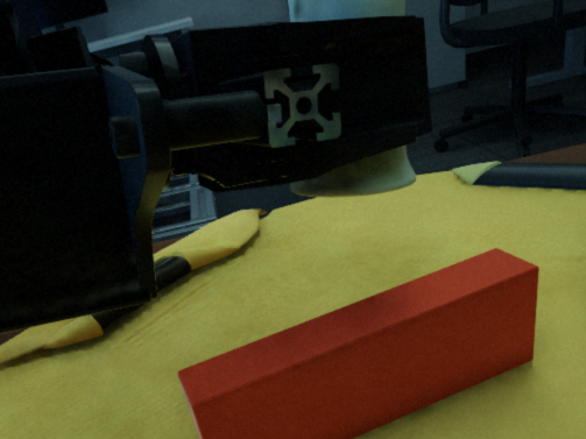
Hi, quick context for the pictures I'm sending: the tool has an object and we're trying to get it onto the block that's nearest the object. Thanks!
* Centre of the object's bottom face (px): (351, 186)
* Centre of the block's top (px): (360, 317)
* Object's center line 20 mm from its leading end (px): (348, 100)
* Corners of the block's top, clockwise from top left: (175, 370), (496, 246), (541, 266), (190, 406)
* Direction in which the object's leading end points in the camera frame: [0.11, 0.94, 0.32]
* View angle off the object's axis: 80 degrees
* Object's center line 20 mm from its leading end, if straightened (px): (342, 103)
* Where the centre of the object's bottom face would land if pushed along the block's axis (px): (360, 269)
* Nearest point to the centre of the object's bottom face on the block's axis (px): (349, 224)
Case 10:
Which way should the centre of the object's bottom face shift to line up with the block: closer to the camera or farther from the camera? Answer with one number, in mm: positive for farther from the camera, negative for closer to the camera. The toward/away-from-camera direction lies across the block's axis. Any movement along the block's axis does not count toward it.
-22.6
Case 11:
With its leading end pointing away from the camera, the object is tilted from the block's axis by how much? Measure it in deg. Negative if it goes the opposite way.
-10
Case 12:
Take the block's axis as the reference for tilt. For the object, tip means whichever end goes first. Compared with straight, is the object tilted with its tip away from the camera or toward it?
It's tilted with its tip toward the camera.
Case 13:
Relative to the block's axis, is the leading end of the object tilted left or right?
Left
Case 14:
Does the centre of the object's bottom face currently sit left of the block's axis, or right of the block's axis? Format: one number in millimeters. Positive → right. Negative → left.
+1.4
